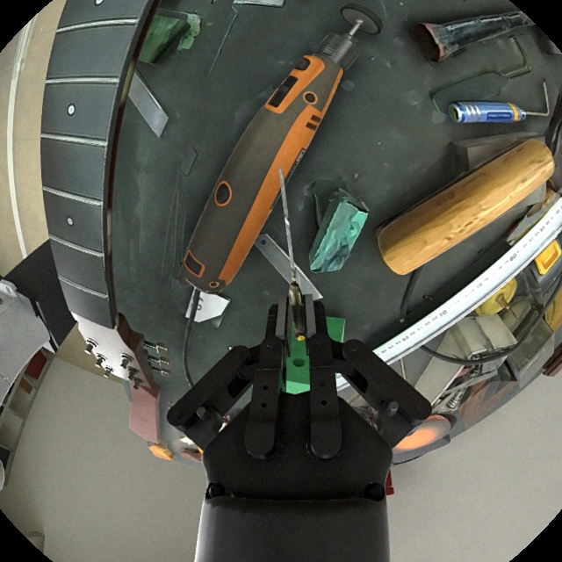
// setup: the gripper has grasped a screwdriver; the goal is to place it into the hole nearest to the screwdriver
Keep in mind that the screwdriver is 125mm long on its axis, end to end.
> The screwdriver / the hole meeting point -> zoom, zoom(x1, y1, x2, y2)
zoom(250, 290, 350, 390)
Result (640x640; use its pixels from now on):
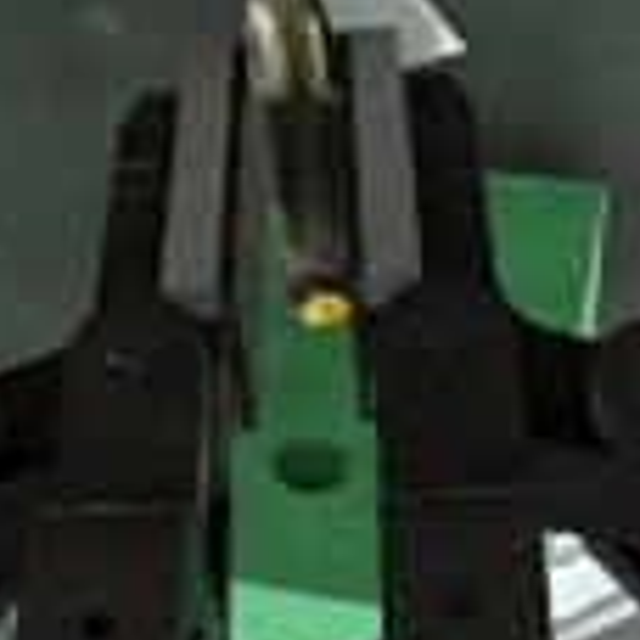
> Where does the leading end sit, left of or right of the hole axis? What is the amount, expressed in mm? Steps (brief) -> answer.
Leading end at (321, 309), hole at (310, 465)
Gap along the axis ≈ 32.3 mm
Pushed straight in, it lands at (336, 463)
Its miss has a component of 26.0 px right
Scale that way ≈ 7.44 px/mm
Offset = 26.0 / 7.44 = 3.5 mm
Final answer: right, 3.5 mm
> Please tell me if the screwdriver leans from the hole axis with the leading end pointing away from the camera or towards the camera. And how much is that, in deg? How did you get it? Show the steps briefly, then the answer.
If it were straight, the screwdriver would be seen about 41° from end-on
It's seen about 43° from end-on
Its tail end leans 43 - 41 = 2° away from the camera, so its leading end points towards the camera
Final answer: towards, 2 degrees
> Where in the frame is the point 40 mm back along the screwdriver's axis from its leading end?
(291, 46)
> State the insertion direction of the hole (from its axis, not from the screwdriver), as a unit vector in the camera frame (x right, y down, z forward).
[0.12, 0.81, 0.58]
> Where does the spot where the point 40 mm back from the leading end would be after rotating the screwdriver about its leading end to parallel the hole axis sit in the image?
(295, 55)
